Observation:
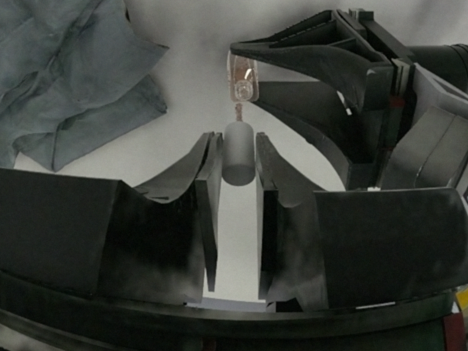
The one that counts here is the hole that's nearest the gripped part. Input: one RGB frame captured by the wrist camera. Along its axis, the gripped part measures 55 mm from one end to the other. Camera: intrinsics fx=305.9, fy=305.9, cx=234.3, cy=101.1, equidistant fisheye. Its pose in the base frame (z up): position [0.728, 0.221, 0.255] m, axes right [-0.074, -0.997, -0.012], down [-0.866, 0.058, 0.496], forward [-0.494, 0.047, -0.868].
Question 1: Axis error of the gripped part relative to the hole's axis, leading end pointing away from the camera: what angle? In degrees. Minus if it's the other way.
-3.5
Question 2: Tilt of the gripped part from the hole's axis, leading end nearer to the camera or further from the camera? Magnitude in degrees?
Nearer, 3.5°
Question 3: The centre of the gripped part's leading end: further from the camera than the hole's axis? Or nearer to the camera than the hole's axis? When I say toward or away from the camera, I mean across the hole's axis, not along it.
Nearer
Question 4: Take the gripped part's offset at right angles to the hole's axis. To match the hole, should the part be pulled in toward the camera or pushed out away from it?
Pushed out
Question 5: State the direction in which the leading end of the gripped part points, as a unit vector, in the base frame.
[0.06, -0.01, -1.00]
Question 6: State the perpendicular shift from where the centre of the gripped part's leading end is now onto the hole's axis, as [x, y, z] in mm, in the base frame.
[-4.2, -2.8, 0.0]
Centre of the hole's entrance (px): (243, 93)
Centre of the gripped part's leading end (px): (239, 105)
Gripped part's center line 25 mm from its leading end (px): (238, 133)
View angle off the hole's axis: 28.3°
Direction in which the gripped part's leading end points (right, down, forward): [0.02, -0.55, 0.84]
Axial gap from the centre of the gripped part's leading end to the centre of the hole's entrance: 21.0 mm
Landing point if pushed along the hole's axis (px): (239, 88)
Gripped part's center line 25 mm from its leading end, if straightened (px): (238, 130)
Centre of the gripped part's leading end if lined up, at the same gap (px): (244, 111)
